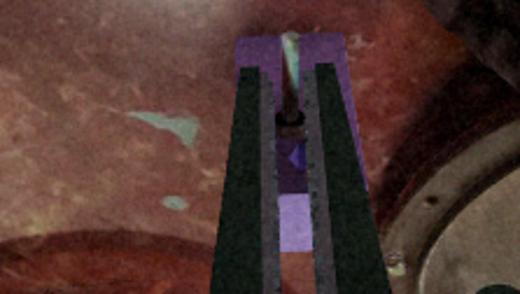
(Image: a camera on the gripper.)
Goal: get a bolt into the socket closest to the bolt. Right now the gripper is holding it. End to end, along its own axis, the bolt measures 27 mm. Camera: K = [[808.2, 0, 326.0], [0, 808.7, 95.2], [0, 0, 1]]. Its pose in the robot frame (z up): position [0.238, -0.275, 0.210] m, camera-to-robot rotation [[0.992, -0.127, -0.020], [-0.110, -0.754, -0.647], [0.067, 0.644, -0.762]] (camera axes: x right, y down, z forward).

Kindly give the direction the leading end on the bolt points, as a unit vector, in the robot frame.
[-0.12, -0.99, 0.12]

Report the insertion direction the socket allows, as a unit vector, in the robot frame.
[-0.12, -0.99, 0.00]

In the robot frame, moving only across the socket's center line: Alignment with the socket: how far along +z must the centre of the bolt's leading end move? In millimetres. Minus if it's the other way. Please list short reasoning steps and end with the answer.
Move right ≈ 4.5 mm, along [0.99, -0.12, 0.03]
Move farther from the camera ≈ 5.9 mm, along [0.03, 0.00, -1.00]
z: 4.5 × 0.03 + 5.9 × -1.0 = -5.8 mm
Final answer: -5.8

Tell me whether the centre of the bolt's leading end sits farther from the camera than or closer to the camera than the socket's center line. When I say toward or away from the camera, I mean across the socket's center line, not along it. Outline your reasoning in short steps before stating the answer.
Leading end at (290, 130), socket at (307, 156)
Gap along the axis ≈ 15.1 mm
Pushed straight in, it lands at (291, 172)
Its miss has a component of 15.8 px closer to the camera
Scale that way ≈ 2.69 px/mm
Offset = 15.8 / 2.69 = 5.9 mm
Final answer: closer

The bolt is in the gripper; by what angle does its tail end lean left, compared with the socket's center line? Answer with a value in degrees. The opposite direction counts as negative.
0

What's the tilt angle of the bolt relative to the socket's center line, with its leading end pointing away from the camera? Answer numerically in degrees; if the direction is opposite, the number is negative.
-7

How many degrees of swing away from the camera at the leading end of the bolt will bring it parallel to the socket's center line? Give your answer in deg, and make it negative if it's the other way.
7

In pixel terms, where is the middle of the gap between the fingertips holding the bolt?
(289, 110)

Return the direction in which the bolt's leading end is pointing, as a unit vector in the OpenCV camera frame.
[0.00, 0.84, 0.55]

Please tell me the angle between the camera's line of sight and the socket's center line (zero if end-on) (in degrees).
46°

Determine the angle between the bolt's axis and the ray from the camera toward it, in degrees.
54°

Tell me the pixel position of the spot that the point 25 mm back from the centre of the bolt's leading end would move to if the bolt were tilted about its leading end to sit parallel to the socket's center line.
(287, 49)
